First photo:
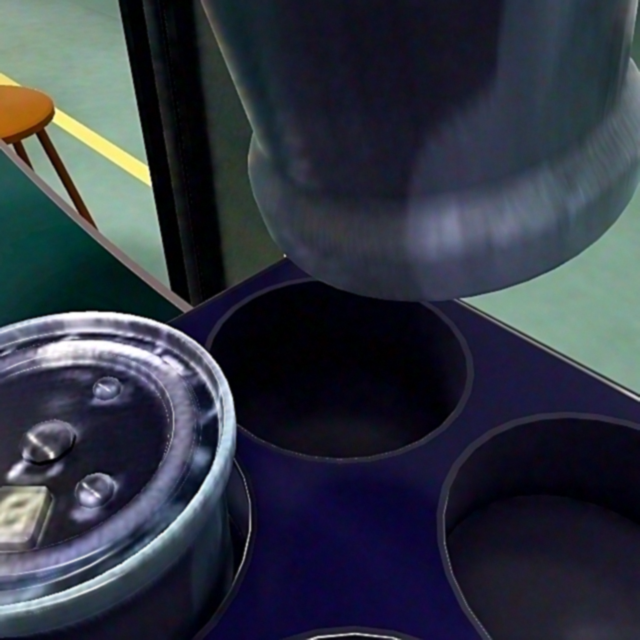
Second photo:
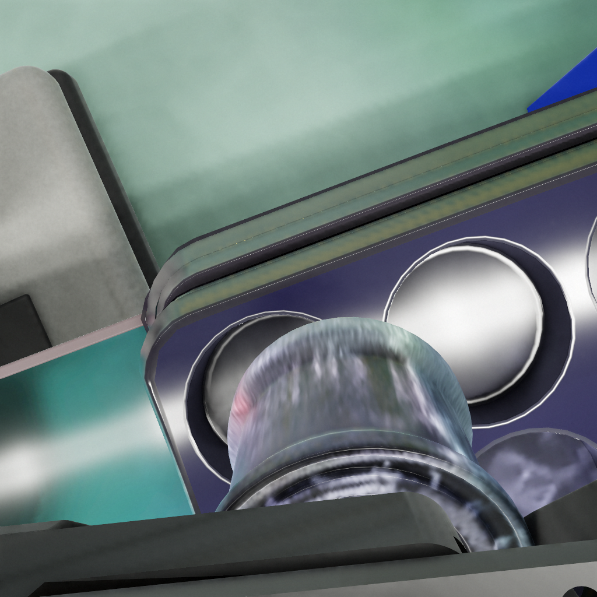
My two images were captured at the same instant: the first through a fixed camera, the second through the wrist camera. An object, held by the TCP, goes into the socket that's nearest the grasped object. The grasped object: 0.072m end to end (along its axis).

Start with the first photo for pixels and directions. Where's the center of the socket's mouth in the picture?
(336, 355)
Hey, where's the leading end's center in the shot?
(439, 166)
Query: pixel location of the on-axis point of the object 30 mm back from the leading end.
(419, 14)
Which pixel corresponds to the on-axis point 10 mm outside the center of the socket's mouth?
(337, 329)
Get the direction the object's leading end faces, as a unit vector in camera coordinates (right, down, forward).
[0.24, 0.63, 0.73]
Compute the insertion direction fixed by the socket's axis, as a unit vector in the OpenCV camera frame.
[0.00, 0.76, 0.65]
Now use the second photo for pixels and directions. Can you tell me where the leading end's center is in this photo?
(347, 424)
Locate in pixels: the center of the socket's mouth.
(277, 403)
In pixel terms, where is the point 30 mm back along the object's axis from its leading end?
(353, 481)
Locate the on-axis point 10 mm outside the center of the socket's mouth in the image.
(275, 408)
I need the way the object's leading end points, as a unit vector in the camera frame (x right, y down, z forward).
[0.01, -0.33, 0.94]
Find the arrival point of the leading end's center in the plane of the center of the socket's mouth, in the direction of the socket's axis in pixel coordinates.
(343, 385)
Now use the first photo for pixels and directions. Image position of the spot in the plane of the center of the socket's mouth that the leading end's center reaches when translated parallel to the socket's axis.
(407, 410)
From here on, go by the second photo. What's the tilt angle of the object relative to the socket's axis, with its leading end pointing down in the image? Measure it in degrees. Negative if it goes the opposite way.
-16
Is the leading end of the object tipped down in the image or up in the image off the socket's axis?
up
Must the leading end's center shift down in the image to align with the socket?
yes
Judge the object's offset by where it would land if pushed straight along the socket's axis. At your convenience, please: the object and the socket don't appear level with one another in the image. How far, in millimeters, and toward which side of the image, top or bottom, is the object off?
Toward the top, 7.8 mm
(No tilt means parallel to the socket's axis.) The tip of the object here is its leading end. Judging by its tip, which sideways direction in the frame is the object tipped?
Left
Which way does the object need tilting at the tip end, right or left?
Right
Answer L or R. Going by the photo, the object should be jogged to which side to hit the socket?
L
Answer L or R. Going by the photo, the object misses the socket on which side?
R
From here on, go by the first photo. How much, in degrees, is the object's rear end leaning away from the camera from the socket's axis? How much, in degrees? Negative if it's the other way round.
-10
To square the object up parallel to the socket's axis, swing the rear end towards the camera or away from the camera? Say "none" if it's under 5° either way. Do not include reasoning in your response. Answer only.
away
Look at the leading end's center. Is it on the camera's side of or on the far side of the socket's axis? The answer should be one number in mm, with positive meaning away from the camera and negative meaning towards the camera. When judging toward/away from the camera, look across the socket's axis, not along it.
-18.5
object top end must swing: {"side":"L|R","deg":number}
{"side":"R","deg":13}
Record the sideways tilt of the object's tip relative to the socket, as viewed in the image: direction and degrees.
Right, 13°
